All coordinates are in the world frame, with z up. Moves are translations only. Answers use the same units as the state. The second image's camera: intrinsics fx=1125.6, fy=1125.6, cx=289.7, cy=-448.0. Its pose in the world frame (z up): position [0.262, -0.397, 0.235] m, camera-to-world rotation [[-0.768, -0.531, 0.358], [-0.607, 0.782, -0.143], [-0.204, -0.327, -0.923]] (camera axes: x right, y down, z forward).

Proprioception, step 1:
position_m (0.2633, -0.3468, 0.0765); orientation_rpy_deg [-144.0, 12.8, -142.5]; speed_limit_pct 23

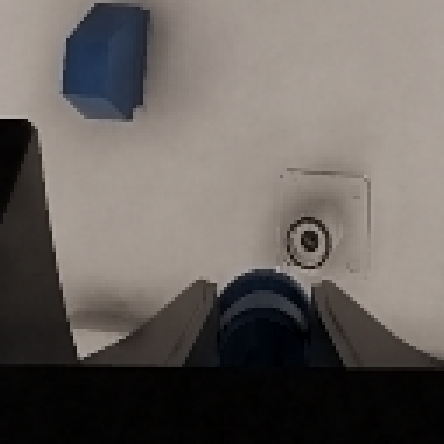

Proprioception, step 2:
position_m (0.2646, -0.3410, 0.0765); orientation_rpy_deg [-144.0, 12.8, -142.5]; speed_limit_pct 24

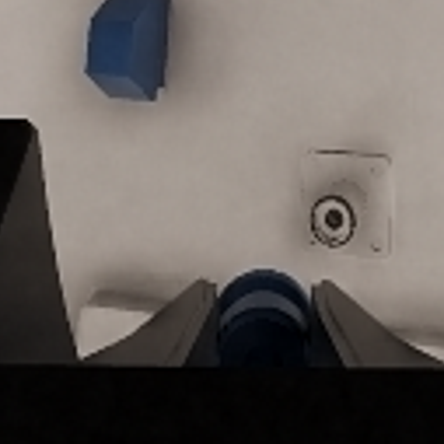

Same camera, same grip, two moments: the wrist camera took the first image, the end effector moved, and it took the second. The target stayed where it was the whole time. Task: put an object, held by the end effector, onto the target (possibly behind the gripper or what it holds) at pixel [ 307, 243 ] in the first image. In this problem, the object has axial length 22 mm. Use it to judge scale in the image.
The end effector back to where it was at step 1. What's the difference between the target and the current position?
(-0.0013, -0.0058, 0.0000)

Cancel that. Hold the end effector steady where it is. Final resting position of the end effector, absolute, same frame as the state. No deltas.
(0.2646, -0.3410, 0.0765)
